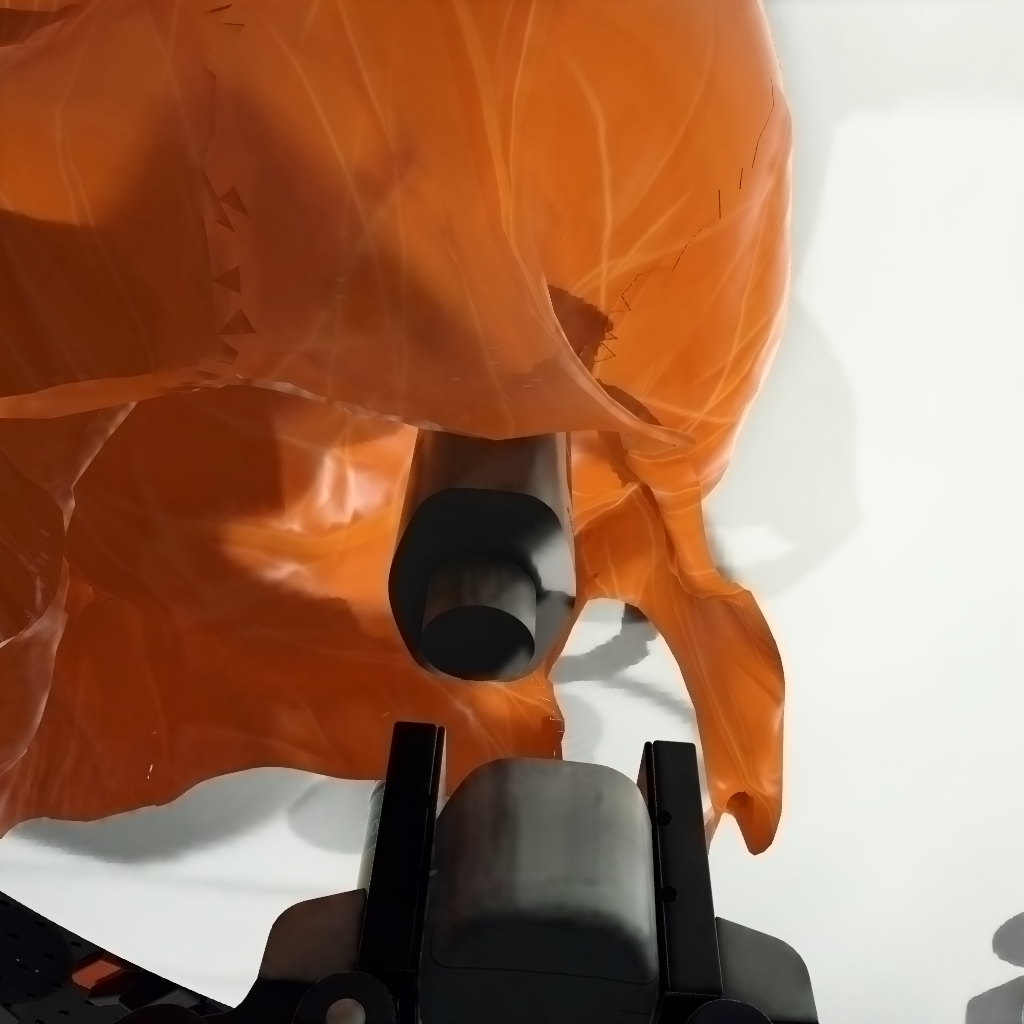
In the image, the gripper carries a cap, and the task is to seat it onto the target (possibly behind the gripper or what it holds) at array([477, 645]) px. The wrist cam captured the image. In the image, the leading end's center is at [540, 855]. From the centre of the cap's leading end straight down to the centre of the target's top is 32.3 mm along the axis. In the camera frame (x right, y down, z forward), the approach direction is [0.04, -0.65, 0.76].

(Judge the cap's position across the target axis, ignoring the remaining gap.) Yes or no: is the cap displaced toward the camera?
No
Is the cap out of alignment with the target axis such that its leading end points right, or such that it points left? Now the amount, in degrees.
Right, 1°
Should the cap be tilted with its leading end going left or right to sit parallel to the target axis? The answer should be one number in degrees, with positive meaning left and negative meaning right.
1
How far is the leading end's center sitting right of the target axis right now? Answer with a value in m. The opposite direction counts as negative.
0.0108
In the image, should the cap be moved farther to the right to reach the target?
No
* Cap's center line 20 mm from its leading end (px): [536, 1001]
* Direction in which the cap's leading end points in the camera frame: [0.05, -0.65, 0.76]
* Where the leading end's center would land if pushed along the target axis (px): [543, 676]
